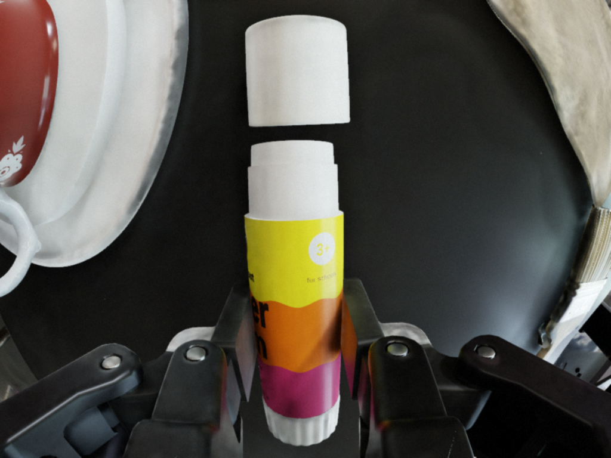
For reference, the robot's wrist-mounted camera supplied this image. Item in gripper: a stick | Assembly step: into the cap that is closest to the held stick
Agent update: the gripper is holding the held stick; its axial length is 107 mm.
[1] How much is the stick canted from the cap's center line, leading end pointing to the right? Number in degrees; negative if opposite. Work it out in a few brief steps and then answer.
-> Leading end at (292, 143)
50 mm back along its center line: (297, 303)
If it were straight, that would be at (299, 287)
The difference has a component of 2.8 px to the left
At about 2.93 px/mm, that's 2.8 / 2.93 = 1.0 mm
Its back end leans asin(1.0 / 50) = 1° that way, so its leading end points to the right
=> +1
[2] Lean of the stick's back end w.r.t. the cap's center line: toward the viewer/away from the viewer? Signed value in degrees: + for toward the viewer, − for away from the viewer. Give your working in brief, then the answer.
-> Leading end at (292, 143)
50 mm back along its center line: (297, 303)
If it were straight, that would be at (299, 287)
The difference has a component of 19.7 px toward the viewer
At about 1.75 px/mm, that's 19.7 / 1.75 = 11.3 mm
Its back end leans asin(11.3 / 50) = 13° that way, so its leading end points away from the viewer
=> +13
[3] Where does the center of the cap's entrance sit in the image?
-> (299, 122)
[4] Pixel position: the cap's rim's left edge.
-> (253, 125)
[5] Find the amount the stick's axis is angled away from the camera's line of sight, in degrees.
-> 83
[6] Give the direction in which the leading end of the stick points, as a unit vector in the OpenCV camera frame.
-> [-0.02, -0.98, -0.19]
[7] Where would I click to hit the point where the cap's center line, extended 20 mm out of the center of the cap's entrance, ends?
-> (301, 185)
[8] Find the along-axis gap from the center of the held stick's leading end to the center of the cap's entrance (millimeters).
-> 6.0
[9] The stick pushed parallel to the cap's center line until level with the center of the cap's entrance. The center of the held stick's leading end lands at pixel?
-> (291, 123)
